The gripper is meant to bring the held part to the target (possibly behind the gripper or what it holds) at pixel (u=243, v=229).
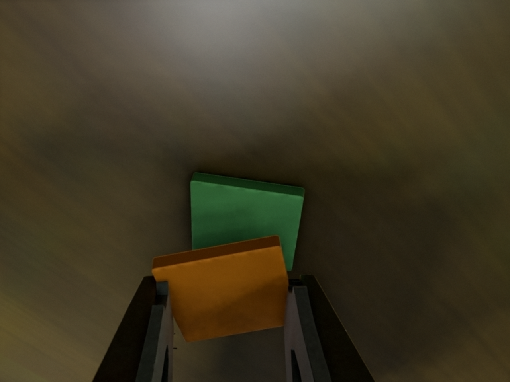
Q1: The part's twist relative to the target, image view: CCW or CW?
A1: CCW
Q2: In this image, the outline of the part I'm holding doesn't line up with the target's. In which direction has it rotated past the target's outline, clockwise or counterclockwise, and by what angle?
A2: Counterclockwise, 14°.
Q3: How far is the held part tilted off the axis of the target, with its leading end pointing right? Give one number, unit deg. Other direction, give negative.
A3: -12
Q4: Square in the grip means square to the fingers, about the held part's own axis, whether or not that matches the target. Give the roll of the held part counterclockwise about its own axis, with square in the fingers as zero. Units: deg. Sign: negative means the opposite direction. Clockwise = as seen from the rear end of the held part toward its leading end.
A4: 13
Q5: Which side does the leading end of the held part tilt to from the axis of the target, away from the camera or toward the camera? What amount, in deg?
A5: 4 degrees away
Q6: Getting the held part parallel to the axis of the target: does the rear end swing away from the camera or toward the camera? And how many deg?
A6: 4 degrees away
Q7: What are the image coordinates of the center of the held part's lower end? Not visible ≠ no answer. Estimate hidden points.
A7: [228, 286]
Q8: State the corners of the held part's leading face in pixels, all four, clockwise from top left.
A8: [151, 257], [278, 233], [295, 311], [186, 330]
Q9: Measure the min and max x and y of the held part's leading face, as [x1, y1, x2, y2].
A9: [151, 233, 295, 330]
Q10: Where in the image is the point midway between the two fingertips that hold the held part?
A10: [229, 292]
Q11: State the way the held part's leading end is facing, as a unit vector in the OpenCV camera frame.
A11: [-0.08, -0.64, 0.76]
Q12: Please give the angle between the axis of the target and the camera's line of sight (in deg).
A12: 47
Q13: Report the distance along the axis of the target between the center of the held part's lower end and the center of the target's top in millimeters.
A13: 17 mm
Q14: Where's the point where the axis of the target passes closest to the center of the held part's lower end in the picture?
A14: [230, 286]
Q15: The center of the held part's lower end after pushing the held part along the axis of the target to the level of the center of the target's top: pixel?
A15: [242, 228]
